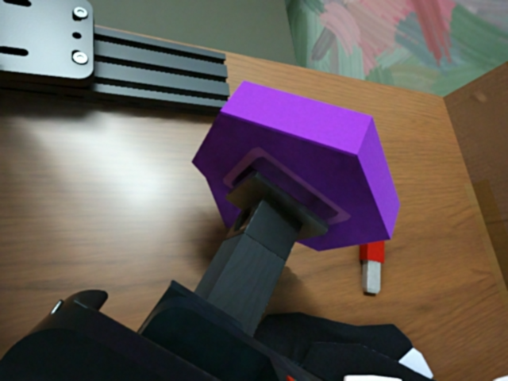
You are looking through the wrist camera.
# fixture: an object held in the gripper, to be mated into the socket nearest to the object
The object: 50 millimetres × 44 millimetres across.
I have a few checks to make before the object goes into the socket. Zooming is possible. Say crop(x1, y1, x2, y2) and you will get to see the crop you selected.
crop(170, 90, 370, 290)
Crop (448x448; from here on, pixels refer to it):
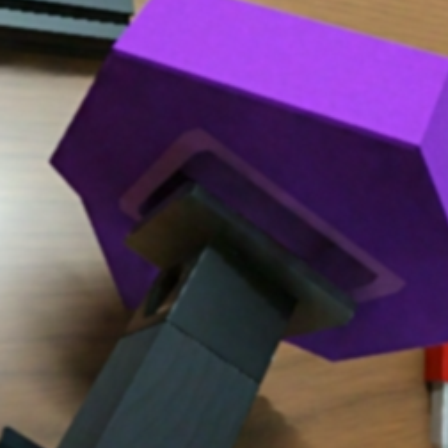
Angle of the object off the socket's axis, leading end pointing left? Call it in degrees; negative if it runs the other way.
0
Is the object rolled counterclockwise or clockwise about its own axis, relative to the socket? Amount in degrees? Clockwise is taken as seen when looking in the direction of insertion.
Clockwise, 1 degree
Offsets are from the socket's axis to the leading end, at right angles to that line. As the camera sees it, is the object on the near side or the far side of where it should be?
the far side
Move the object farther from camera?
No
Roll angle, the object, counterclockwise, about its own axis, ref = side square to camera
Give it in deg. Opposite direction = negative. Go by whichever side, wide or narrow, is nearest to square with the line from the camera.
-18
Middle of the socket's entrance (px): (246, 241)
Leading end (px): (236, 262)
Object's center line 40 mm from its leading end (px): (163, 402)
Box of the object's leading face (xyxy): [128, 174, 365, 327]
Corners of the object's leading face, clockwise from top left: (128, 228), (194, 174), (365, 301), (268, 327)
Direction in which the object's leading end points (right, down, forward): [0.45, -0.77, 0.46]
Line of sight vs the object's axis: 64 degrees
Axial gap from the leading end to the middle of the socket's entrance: 4 mm
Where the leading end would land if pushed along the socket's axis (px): (243, 250)
